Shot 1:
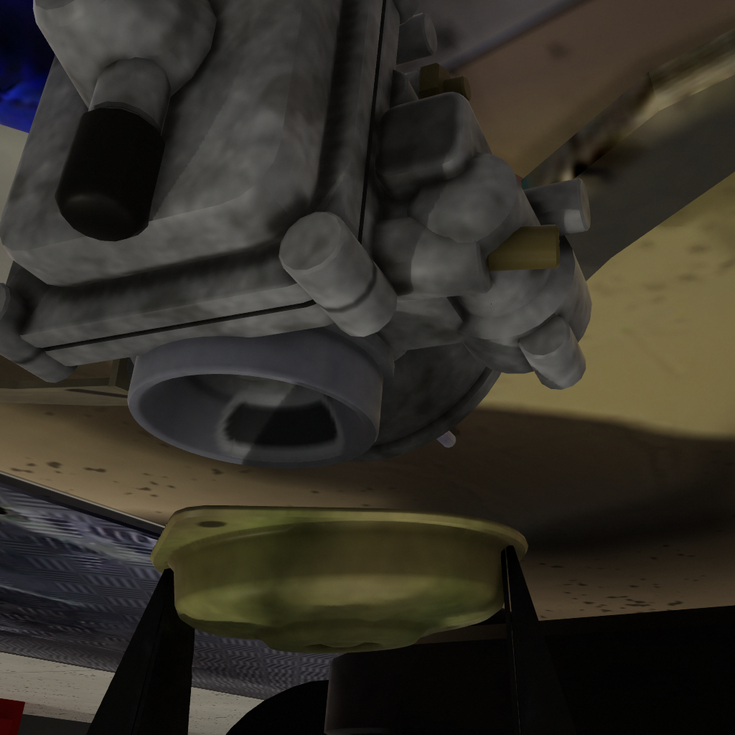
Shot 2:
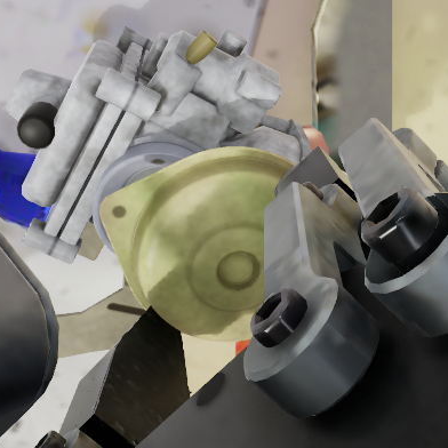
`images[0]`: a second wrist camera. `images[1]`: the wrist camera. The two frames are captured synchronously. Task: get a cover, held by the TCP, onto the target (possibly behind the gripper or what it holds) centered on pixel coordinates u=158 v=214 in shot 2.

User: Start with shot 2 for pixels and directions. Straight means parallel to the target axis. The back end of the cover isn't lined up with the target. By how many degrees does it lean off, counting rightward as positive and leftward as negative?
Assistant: +7°
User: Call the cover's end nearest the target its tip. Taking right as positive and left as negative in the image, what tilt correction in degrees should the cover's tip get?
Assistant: 7°
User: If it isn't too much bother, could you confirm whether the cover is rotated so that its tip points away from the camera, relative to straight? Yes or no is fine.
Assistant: Yes
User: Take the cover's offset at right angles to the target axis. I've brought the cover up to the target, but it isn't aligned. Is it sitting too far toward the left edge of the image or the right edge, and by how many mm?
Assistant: The right edge, 17.9 mm
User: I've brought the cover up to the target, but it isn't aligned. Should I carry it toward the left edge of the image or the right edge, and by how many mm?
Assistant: The left edge, 17.9 mm
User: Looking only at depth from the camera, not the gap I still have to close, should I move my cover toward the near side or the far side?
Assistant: Toward the near side.
